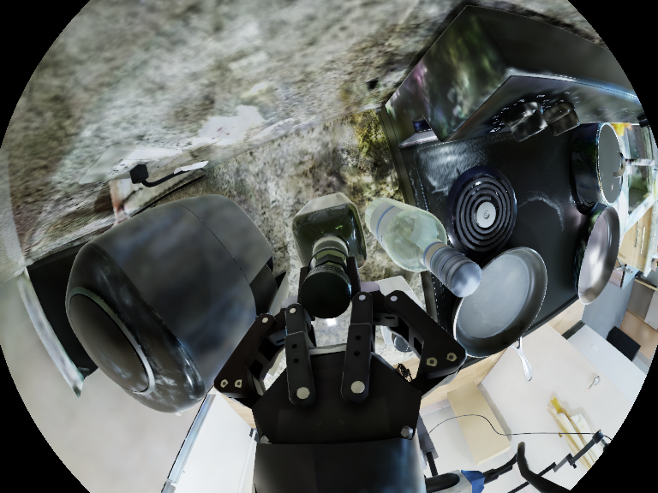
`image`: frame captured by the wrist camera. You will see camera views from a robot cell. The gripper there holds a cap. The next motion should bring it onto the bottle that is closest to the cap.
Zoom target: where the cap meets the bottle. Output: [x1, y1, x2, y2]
[290, 220, 390, 320]
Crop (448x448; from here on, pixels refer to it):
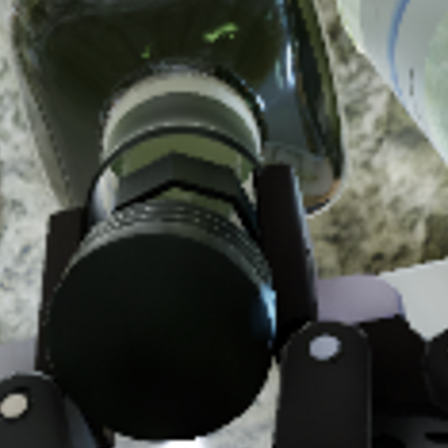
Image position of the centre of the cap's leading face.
(169, 299)
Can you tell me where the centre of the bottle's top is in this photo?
(181, 258)
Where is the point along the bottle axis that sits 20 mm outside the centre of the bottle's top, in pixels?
(181, 317)
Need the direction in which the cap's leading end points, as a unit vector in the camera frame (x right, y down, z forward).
[0.09, -0.20, 0.98]
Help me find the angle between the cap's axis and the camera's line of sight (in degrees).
22°
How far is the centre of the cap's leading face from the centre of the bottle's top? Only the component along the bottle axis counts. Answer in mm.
5.1 mm
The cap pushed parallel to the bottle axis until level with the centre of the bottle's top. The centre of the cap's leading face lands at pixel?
(170, 284)
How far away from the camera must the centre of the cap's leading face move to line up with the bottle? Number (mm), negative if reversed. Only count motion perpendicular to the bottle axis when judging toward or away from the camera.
-4.4
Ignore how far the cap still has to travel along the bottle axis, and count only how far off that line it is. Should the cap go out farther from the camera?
No
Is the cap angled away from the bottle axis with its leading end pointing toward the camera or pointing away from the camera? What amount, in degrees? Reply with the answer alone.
away, 4°
